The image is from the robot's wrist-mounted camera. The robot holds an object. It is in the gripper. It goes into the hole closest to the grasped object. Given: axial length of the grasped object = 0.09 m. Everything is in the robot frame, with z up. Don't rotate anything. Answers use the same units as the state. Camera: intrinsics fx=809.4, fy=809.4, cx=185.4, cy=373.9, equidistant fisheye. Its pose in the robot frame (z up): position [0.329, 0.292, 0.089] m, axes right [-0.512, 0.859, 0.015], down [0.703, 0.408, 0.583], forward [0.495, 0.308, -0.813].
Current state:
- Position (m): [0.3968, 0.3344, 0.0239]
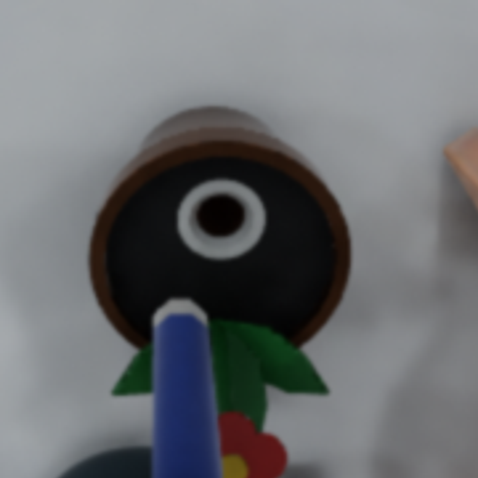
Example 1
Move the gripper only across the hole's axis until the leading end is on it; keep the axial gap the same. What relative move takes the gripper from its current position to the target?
[-0.0018, 0.0116, 0.0000]
